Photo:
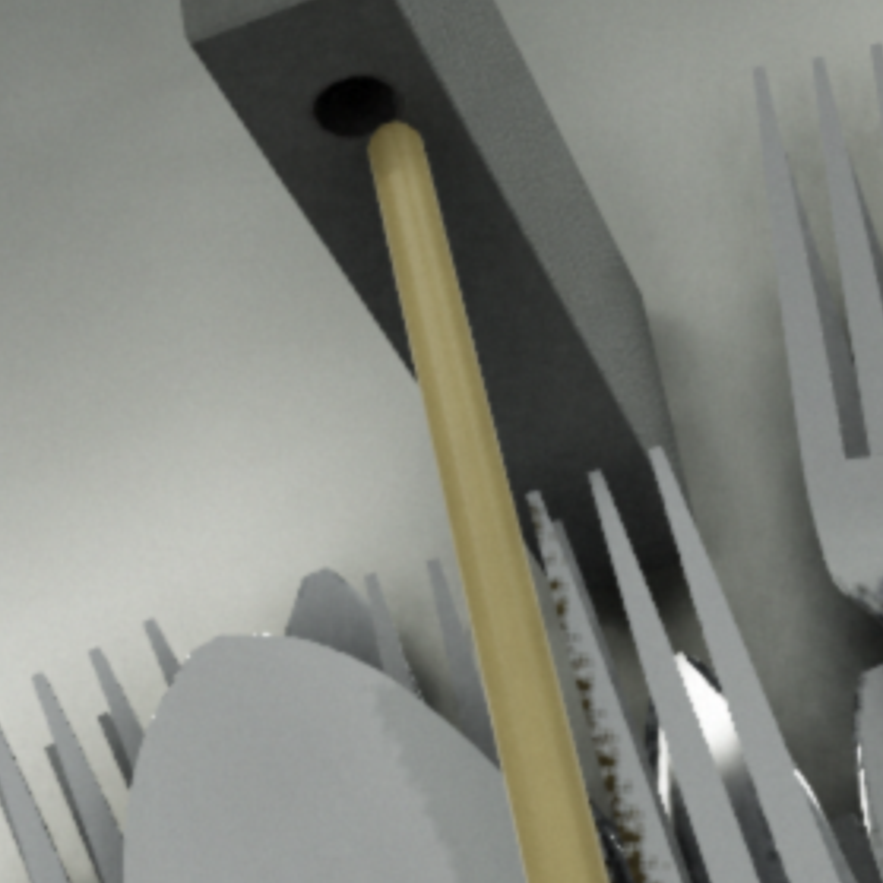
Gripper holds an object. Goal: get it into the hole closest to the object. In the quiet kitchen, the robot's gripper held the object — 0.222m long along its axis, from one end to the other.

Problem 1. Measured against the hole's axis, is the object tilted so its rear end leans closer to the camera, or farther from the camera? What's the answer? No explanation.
farther
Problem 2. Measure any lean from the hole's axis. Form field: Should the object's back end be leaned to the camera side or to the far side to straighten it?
The back end should be leaned 8° to the camera side.
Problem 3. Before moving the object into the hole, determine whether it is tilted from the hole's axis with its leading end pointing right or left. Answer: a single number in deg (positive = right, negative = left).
-2
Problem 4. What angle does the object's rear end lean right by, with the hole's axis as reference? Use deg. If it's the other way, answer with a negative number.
2
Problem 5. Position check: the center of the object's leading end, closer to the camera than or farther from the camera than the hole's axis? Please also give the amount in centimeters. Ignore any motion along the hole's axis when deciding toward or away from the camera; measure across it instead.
farther, 0.16 cm
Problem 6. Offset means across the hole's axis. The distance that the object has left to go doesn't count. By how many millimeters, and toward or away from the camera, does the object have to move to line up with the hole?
1.6 mm toward the camera.
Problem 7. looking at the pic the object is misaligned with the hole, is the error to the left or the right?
to the right
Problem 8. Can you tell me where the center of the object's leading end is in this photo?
(391, 132)
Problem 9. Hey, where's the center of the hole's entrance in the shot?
(356, 107)
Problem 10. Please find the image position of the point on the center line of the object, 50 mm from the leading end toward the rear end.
(540, 765)
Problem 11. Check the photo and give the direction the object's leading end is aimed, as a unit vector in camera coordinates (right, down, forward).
[-0.22, -0.92, 0.33]
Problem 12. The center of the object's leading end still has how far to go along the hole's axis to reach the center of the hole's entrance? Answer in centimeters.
0.15 cm
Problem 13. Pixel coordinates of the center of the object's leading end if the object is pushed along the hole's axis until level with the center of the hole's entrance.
(388, 116)
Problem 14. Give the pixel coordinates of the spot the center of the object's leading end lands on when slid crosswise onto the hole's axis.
(359, 123)
